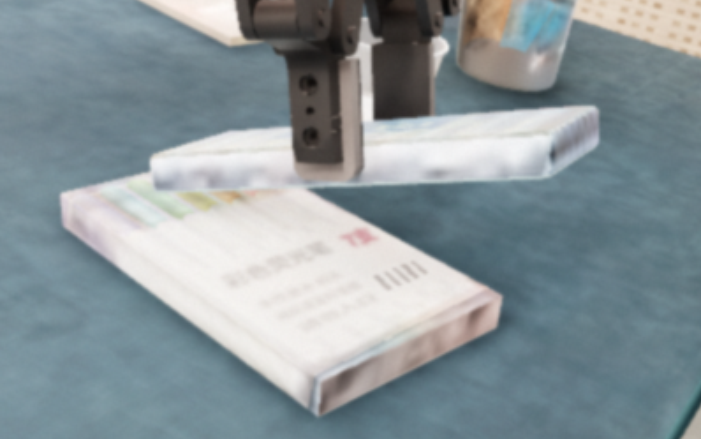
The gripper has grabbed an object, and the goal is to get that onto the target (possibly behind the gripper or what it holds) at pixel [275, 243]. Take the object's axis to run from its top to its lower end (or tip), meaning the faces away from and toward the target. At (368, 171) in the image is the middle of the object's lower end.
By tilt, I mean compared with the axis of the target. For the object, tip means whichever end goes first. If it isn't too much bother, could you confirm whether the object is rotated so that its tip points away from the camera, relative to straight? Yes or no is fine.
No

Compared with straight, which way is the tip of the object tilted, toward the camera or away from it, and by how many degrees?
Toward the camera, 13°

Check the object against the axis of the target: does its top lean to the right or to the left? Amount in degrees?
18 degrees left

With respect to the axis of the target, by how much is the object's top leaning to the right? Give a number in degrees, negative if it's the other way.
-18

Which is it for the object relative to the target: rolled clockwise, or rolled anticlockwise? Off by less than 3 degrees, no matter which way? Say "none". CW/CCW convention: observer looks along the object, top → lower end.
Anticlockwise

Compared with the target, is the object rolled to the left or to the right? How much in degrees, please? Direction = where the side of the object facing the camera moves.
15 degrees right

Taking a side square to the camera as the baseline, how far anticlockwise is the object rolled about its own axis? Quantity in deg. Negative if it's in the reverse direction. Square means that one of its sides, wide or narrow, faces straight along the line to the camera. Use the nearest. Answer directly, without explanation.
-27

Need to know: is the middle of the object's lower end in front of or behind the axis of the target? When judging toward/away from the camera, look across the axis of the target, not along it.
Behind

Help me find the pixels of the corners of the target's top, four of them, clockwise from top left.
(49, 191), (243, 149), (504, 295), (321, 381)

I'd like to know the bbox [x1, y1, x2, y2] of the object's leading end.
[149, 146, 600, 194]

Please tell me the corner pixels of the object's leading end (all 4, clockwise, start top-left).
(149, 194), (231, 165), (600, 146), (556, 179)

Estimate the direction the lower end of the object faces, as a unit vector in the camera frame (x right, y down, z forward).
[0.13, 0.96, 0.25]

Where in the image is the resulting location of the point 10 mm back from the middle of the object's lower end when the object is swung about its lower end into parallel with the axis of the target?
(373, 144)

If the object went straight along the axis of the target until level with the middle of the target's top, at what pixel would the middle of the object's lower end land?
(351, 251)

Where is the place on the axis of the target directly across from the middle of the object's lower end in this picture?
(288, 161)
